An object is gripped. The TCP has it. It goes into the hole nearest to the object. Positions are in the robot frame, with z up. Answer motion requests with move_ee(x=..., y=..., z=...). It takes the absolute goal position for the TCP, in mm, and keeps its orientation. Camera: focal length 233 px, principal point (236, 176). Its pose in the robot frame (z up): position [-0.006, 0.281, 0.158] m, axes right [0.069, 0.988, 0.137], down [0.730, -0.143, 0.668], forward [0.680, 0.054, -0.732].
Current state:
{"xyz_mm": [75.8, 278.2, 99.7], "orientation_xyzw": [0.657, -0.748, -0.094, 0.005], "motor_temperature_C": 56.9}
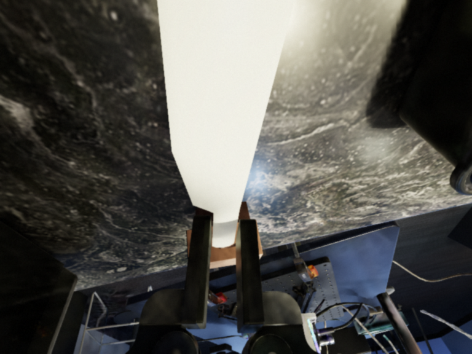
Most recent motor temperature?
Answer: 56.9 C
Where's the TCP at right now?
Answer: [75.8, 278.2, 99.7]
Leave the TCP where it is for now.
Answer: move_ee(x=75.8, y=278.2, z=99.7)
